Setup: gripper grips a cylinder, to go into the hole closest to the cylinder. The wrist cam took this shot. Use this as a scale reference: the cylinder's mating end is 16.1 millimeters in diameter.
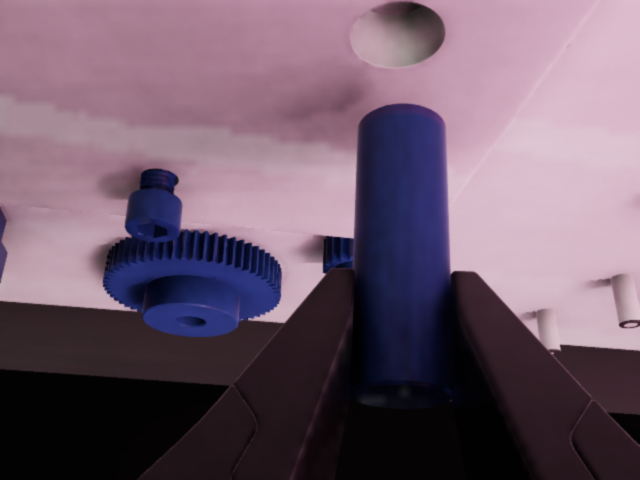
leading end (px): (401, 128)
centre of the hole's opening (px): (397, 37)
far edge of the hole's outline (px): (398, 68)
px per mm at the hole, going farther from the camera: 3.9
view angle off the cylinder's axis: 54°
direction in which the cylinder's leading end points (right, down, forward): [0.05, -0.90, 0.44]
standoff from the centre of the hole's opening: 14 mm
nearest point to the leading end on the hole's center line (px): (400, 99)
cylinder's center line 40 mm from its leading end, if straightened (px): (411, 337)
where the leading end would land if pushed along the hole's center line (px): (398, 68)
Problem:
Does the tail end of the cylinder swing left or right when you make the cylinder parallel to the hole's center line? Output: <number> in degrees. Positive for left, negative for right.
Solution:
-2
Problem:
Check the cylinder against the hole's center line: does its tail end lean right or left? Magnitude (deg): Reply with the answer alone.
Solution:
left, 2°
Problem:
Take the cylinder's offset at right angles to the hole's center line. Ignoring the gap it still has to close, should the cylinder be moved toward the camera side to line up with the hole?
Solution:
Yes
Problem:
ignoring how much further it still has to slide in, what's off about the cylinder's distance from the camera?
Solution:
it's too far
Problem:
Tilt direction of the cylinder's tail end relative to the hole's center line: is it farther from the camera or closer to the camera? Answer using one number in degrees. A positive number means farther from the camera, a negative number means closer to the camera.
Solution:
0
